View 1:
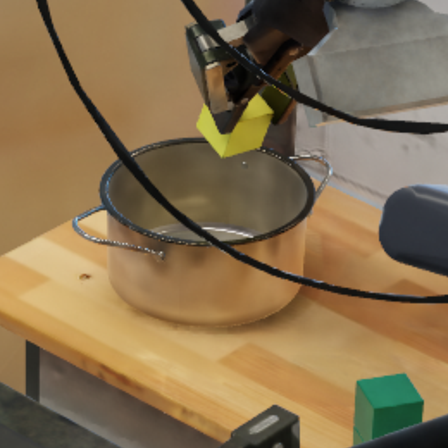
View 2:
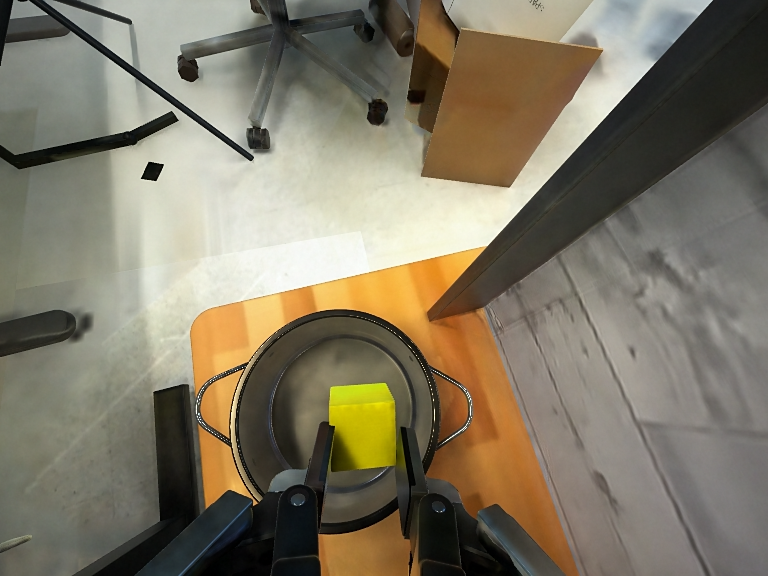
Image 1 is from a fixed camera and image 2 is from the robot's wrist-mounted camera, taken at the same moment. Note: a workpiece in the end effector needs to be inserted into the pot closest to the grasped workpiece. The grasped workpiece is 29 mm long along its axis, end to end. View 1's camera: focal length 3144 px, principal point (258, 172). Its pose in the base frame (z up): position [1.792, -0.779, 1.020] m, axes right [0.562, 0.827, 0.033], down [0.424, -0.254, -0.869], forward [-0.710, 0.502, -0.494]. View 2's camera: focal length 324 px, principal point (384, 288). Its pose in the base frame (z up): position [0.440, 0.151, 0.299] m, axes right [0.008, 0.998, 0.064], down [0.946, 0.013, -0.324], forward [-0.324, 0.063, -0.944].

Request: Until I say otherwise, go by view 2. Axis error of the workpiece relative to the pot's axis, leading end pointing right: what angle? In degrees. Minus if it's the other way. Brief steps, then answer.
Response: Leading end at (359, 411)
20 mm back along its center line: (362, 427)
If it were straight, that would be at (359, 413)
The difference has a component of 3.3 px right
At about 2.14 px/mm, that's 3.3 / 2.14 = 1.5 mm
Its tail end leans asin(1.5 / 20) = 4° that way, so its leading end points left
=> -4
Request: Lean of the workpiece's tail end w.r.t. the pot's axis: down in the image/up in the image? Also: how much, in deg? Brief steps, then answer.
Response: Leading end at (359, 411)
20 mm back along its center line: (362, 427)
If it were straight, that would be at (359, 413)
The difference has a component of 14.7 px down in the image
At about 2.3 px/mm, that's 14.7 / 2.3 = 6.4 mm
Its tail end leans asin(6.4 / 20) = 19° that way, so its leading end points up in the image
=> Down, 19 degrees
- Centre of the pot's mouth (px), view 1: (207, 188)
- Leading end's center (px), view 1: (228, 137)
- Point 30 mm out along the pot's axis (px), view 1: (208, 145)
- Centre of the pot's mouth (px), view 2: (337, 410)
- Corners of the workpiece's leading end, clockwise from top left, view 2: (330, 386), (385, 382), (387, 436), (332, 441)
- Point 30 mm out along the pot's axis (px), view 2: (333, 411)
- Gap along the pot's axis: 31.5 mm
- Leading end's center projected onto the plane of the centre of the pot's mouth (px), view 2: (359, 409)
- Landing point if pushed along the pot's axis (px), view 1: (226, 182)
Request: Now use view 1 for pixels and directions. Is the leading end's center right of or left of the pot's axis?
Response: Right
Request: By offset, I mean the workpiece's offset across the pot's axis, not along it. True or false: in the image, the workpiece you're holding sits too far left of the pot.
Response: False
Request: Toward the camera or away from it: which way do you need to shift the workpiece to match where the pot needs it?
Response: Toward
